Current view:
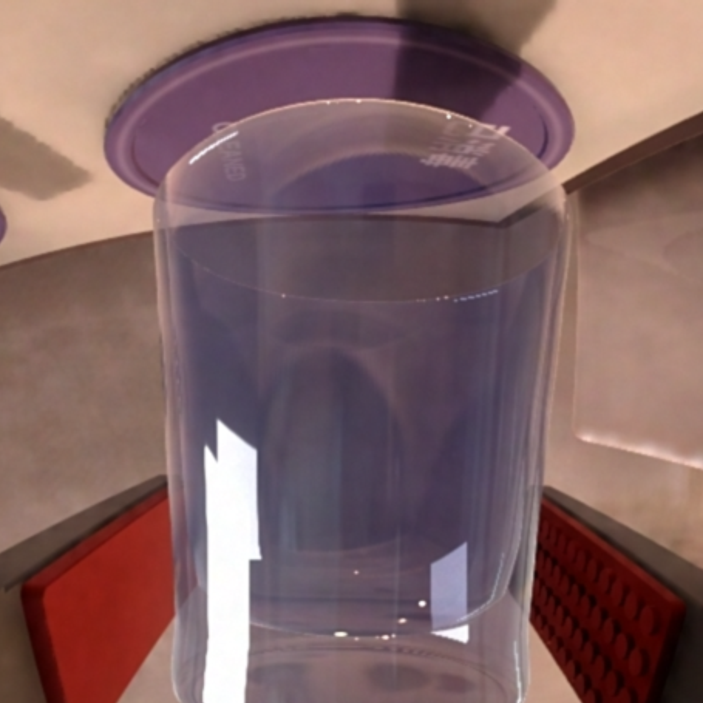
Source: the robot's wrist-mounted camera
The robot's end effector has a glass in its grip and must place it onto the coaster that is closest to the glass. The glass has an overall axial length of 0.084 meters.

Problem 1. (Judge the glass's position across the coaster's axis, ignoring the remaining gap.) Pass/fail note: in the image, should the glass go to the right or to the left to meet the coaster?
To the left
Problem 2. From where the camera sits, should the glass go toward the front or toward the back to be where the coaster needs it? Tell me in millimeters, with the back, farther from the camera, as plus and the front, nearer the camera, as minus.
+4 mm
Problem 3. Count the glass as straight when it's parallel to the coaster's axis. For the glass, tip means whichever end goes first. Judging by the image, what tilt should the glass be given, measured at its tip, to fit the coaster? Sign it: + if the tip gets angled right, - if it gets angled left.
-4°
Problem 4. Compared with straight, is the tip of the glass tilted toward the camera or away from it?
The tip is tilted 14° away from the camera.
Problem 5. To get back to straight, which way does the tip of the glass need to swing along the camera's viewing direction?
Toward the camera
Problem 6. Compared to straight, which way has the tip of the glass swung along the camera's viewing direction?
Away from the camera
